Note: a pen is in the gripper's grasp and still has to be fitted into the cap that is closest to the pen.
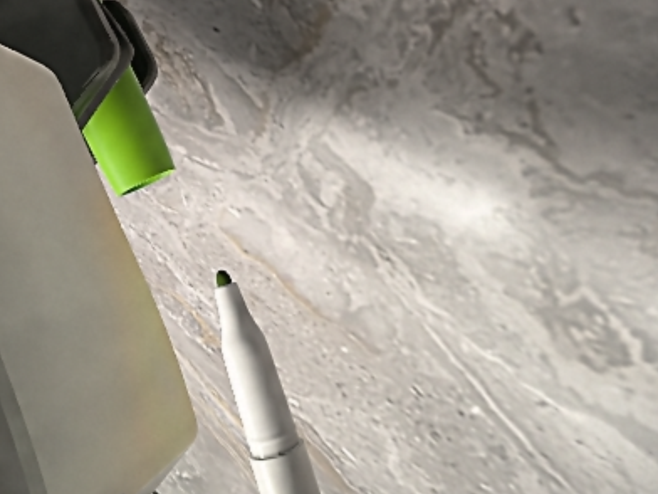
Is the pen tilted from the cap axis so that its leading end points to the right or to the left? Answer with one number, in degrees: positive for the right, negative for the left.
8
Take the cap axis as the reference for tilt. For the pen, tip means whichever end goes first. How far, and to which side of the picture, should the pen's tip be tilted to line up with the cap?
8° to the left
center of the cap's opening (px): (146, 182)
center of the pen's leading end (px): (220, 269)
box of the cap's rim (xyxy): [121, 170, 172, 195]
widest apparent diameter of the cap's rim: 56 px
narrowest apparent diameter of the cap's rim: 5 px
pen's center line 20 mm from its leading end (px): (255, 380)
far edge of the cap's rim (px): (148, 184)
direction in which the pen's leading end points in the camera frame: [-0.30, -0.95, -0.08]
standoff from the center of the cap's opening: 18.5 mm
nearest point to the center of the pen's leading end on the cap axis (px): (194, 282)
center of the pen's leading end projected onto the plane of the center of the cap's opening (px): (172, 170)
